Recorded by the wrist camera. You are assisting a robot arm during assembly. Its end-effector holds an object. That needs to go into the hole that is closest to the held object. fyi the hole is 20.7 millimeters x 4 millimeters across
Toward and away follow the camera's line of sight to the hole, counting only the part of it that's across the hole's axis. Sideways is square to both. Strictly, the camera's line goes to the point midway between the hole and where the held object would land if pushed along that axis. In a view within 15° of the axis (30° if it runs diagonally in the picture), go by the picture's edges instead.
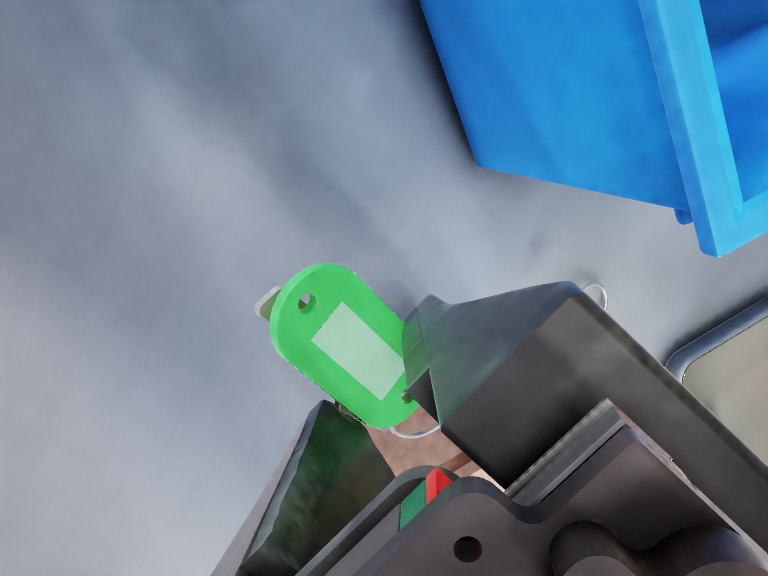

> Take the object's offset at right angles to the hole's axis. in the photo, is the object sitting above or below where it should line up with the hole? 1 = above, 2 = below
1

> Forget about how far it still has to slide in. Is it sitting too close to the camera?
Yes

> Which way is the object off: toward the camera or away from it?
Toward the camera, 2.5 mm.

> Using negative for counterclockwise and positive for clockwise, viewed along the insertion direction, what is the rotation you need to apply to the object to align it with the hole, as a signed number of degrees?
+10°

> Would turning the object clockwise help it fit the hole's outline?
Yes.
